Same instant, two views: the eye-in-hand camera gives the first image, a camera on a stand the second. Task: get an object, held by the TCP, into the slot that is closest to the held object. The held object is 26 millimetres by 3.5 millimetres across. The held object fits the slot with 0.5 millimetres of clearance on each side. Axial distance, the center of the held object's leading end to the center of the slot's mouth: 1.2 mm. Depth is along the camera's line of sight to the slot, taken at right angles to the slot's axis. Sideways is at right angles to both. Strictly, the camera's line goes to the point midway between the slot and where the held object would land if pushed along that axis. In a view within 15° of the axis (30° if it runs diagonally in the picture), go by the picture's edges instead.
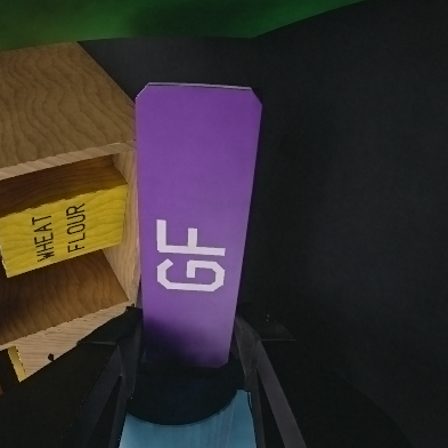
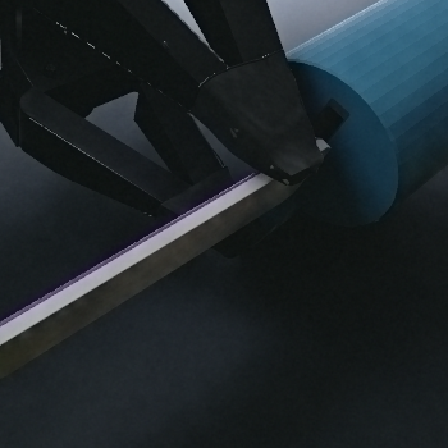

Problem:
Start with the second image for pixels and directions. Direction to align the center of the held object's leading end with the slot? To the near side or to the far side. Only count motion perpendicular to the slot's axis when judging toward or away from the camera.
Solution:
near side

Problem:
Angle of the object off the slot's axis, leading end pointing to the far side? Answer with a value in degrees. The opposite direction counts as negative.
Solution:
-1

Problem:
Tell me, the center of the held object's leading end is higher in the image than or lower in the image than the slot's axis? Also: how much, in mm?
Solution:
3.5 mm lower

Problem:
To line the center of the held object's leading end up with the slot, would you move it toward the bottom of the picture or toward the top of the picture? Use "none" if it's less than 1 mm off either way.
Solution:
up

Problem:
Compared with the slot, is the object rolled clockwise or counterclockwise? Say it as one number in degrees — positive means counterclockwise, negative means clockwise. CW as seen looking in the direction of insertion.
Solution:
0
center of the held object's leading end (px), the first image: (186, 362)
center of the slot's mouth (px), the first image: (172, 370)
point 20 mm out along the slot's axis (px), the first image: (172, 323)
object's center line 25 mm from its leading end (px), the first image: (189, 303)
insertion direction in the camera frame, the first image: [-0.02, 0.77, 0.64]
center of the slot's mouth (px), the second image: (309, 146)
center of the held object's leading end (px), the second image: (306, 166)
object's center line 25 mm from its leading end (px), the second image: (227, 214)
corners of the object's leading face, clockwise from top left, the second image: (323, 133), (334, 145), (292, 194), (283, 184)
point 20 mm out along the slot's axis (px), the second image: (249, 186)
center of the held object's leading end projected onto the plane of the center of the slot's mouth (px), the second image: (310, 164)
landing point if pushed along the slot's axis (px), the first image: (186, 365)
